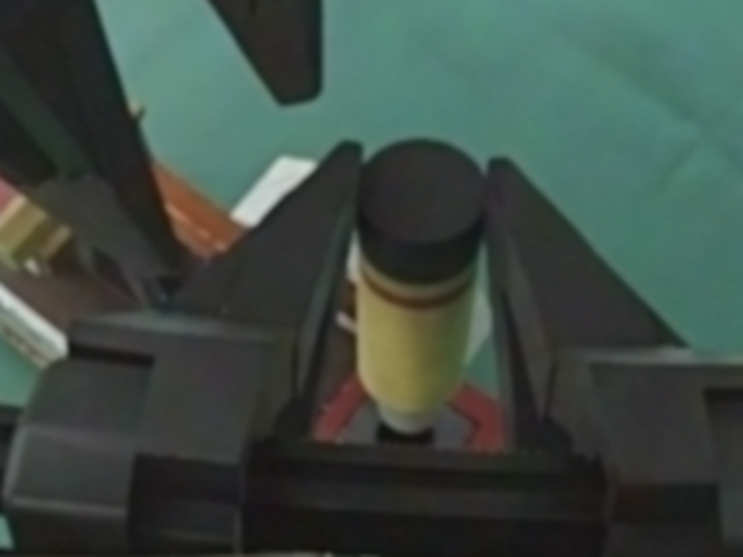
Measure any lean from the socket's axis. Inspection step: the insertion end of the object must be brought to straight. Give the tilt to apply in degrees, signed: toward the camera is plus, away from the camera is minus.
-6°
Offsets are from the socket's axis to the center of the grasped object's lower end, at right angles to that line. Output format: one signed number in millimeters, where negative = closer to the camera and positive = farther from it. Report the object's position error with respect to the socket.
-2
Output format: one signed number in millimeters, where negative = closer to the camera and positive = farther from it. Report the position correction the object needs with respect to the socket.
2
